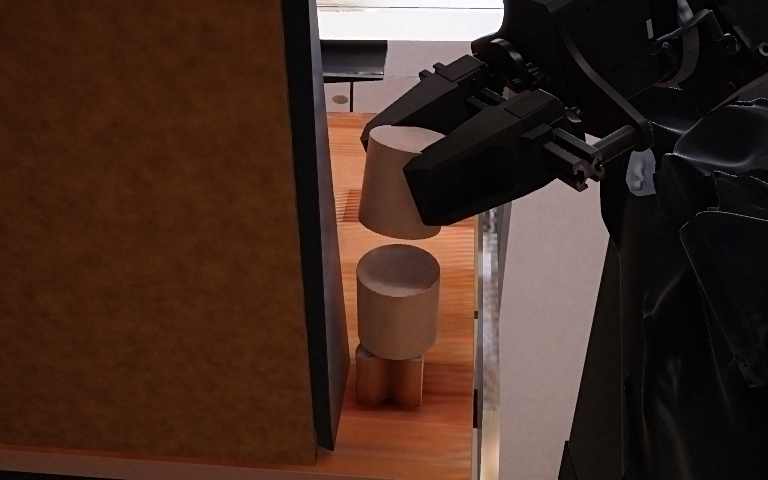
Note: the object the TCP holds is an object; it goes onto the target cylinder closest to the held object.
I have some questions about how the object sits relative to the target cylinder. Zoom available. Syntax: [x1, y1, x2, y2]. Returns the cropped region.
[300, 110, 590, 400]
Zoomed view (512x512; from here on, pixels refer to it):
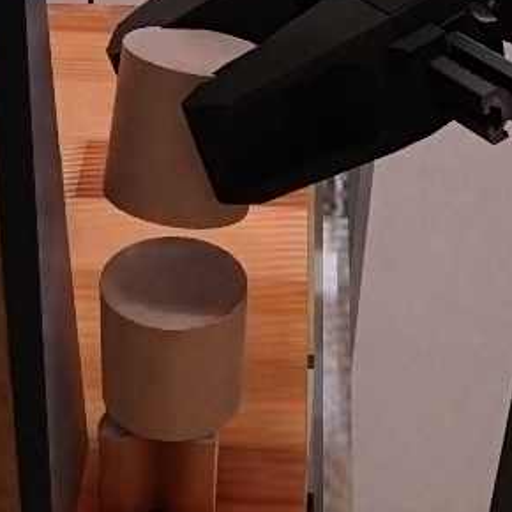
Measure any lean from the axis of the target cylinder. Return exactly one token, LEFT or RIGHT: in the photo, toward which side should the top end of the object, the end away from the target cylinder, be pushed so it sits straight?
LEFT
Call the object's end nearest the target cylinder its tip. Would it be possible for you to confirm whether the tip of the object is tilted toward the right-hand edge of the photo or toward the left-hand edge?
It is tilted toward the left-hand edge.
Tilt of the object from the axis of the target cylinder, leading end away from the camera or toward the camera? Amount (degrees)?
Toward, 13°
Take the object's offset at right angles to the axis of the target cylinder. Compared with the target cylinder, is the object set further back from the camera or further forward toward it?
Further back
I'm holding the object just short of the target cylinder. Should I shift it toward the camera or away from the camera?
I should shift it toward the camera.
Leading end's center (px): (175, 197)
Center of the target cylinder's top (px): (173, 280)
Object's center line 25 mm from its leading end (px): (195, 75)
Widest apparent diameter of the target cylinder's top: 149 px
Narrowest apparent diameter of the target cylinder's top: 93 px
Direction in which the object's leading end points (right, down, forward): [-0.14, 0.90, 0.41]
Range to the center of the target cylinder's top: 29.8 cm
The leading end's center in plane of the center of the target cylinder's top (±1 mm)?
No
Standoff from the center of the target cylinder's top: 1.60 cm
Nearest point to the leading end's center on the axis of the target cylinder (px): (174, 215)
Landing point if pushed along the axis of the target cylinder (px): (174, 262)
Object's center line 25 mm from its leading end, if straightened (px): (177, 87)
